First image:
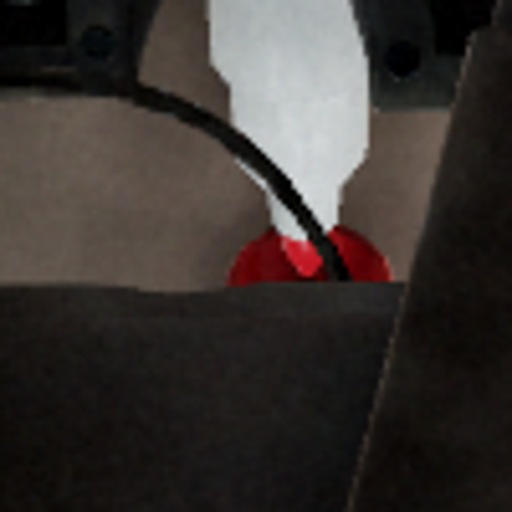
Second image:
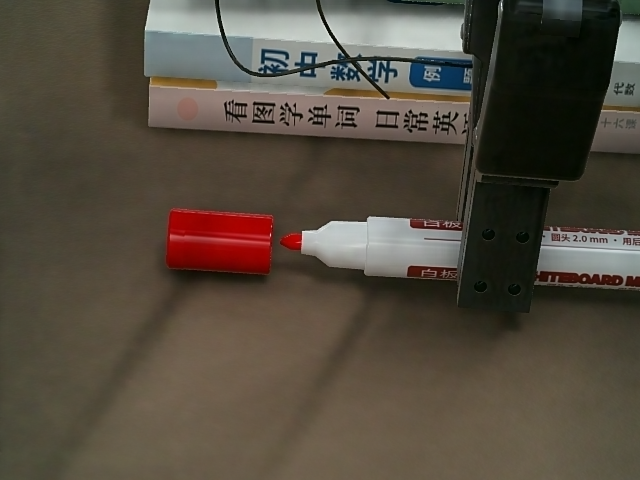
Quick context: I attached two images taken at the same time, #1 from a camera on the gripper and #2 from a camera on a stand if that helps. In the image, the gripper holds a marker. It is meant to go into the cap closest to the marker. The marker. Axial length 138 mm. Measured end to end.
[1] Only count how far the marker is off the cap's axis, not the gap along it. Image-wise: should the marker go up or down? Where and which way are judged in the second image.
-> Down
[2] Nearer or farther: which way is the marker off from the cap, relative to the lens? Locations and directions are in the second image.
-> Nearer
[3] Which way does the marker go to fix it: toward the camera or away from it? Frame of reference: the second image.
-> Away from the camera, 1.0 mm.
